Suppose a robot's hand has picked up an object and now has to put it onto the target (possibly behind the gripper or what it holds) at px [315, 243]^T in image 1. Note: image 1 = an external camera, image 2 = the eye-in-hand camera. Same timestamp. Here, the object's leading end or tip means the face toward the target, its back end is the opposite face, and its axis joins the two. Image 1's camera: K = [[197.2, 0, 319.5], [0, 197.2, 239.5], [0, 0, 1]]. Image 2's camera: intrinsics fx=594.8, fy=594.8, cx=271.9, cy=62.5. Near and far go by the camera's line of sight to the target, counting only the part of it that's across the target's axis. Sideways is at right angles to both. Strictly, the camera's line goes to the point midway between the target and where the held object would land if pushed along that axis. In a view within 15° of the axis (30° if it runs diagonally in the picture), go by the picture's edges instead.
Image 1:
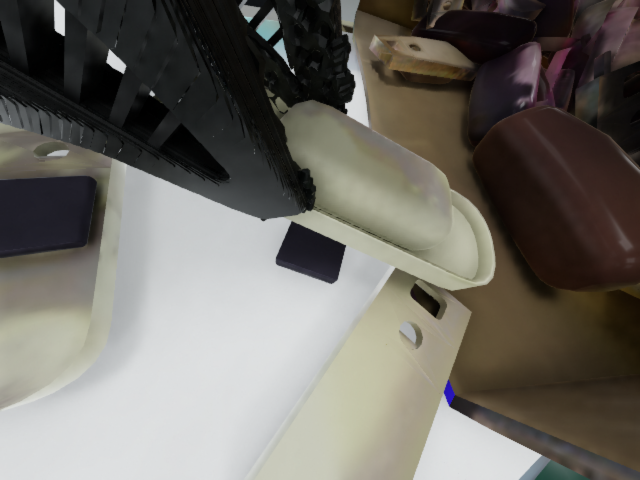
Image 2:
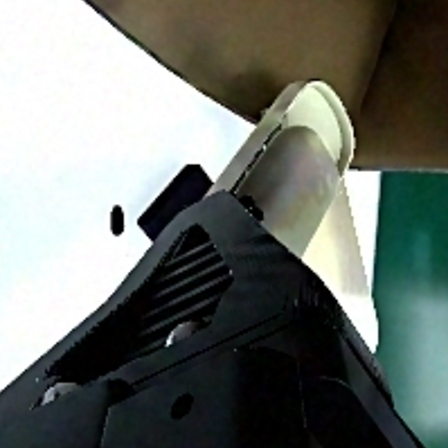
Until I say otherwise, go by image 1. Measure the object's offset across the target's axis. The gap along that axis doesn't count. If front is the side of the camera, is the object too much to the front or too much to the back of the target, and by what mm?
Too much to the back, 4.3 mm.

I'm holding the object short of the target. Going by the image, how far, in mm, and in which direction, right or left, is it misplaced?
2.8 mm, left

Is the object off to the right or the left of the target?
It's off to the left.

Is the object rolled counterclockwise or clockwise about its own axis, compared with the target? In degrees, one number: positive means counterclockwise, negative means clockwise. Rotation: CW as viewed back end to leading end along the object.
-1

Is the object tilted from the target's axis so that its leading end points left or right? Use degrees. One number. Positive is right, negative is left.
-6

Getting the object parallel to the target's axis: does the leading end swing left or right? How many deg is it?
right, 6 deg

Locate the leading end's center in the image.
(332, 187)

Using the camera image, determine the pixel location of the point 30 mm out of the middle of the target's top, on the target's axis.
(336, 201)

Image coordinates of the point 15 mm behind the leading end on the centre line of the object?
(356, 149)

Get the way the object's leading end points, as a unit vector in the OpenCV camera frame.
[-0.32, 0.39, 0.86]

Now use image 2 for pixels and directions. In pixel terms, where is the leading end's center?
(245, 225)

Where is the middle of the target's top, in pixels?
(196, 220)

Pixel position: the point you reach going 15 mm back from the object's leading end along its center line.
(285, 226)

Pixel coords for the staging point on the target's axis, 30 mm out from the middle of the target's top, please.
(258, 230)

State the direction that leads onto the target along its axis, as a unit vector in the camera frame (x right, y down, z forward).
[-0.68, 0.10, 0.72]

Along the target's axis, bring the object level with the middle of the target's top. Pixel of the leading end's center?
(183, 216)

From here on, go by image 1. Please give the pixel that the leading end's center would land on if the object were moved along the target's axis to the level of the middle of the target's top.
(313, 232)
